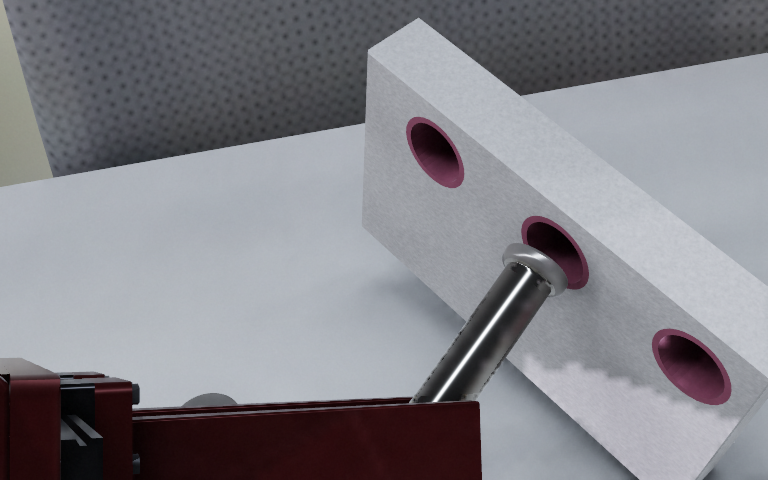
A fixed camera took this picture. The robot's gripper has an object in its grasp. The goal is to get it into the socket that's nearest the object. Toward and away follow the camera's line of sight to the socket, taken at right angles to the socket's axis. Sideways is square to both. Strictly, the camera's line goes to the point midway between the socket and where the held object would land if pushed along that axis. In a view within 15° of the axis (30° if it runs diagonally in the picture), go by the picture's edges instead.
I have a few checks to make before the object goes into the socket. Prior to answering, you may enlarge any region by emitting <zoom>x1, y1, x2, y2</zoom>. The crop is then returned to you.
<zoom>340, 190, 590, 440</zoom>
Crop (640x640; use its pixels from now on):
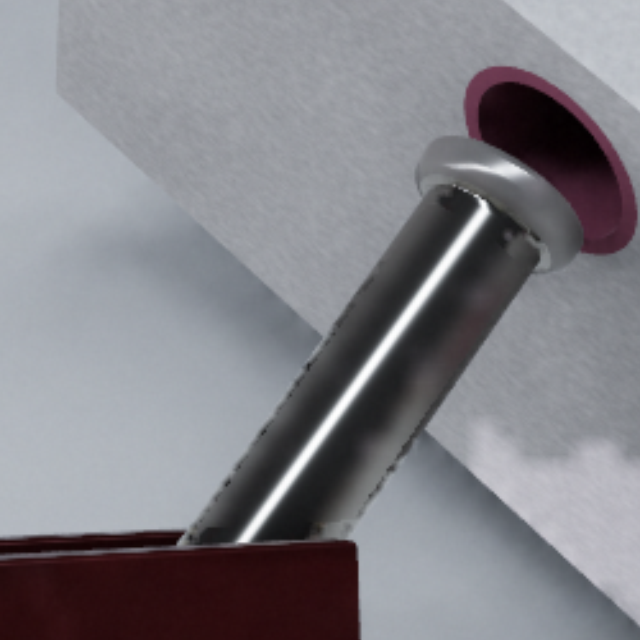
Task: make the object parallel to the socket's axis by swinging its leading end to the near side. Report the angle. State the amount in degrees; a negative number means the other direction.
-8
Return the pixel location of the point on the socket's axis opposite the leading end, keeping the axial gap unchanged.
[511, 192]
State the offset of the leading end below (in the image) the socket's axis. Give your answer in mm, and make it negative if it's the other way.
0
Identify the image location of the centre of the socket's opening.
[548, 161]
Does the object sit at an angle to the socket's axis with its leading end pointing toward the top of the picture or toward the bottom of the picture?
Up
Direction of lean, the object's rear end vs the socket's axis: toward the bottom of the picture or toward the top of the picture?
Down
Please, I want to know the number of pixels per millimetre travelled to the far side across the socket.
5.7
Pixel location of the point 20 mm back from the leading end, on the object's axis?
[387, 363]
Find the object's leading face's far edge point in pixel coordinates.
[480, 209]
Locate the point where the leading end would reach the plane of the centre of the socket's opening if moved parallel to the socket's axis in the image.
[545, 159]
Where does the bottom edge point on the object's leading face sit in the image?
[582, 245]
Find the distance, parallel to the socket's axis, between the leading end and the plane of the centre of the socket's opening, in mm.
5 mm
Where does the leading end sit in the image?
[508, 190]
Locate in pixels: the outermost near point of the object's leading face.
[538, 169]
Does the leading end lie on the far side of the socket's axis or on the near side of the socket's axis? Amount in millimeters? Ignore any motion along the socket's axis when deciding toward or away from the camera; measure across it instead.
0 mm
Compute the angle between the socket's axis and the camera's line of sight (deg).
59
